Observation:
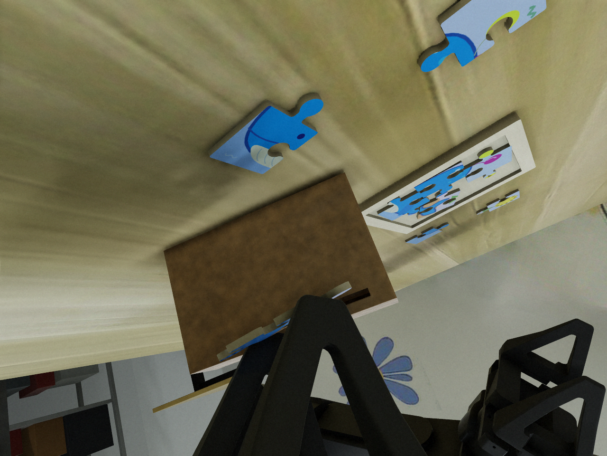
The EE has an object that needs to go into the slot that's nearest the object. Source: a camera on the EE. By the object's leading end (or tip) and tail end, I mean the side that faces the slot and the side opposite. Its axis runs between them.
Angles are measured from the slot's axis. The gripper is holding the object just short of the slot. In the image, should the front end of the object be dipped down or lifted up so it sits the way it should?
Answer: down

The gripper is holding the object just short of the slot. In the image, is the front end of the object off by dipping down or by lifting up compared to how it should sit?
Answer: up

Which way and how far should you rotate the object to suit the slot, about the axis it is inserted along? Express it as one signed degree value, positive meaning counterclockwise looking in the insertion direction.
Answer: -8°

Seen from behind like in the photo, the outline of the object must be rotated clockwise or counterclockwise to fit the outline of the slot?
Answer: clockwise

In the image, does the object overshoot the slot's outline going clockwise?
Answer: No.

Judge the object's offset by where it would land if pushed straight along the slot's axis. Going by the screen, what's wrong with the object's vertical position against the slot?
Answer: It's low

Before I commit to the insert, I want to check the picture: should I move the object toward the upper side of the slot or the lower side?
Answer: Move it toward the upper side in the picture.

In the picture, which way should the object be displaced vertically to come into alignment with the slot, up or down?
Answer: Up
